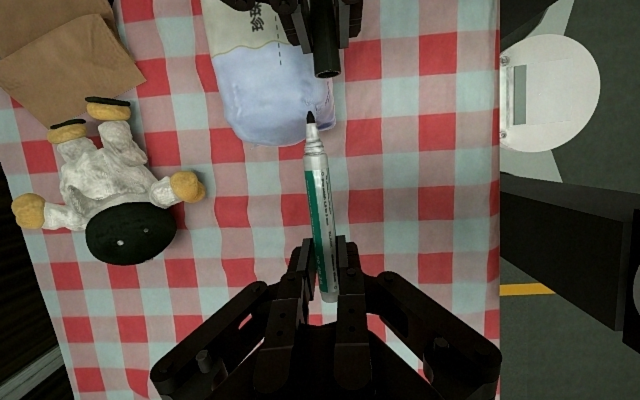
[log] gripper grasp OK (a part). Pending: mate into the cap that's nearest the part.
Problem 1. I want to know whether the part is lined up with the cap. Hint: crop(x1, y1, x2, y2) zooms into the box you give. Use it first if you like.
crop(240, 50, 360, 170)
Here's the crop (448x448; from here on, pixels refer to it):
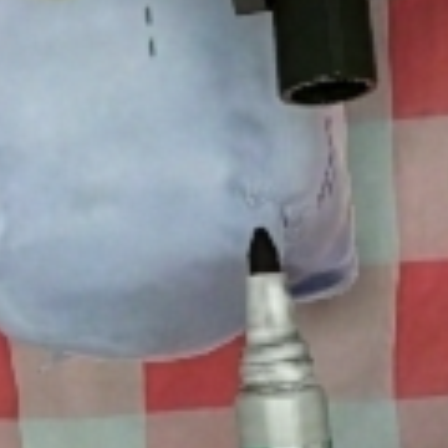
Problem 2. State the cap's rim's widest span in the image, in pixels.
79 px
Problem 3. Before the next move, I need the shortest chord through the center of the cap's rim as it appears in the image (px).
21 px
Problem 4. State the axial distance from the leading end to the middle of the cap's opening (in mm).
20.0 mm
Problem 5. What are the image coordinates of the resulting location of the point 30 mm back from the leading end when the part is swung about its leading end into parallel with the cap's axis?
(280, 411)
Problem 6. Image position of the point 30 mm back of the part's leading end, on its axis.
(281, 411)
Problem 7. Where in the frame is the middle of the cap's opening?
(328, 92)
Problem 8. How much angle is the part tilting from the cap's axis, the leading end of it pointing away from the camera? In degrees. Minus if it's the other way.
-2
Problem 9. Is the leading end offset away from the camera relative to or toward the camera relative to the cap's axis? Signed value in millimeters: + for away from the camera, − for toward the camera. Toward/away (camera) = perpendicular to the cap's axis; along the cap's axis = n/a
-2.7
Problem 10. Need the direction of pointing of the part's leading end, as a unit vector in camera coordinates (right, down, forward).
[-0.12, -0.97, -0.21]
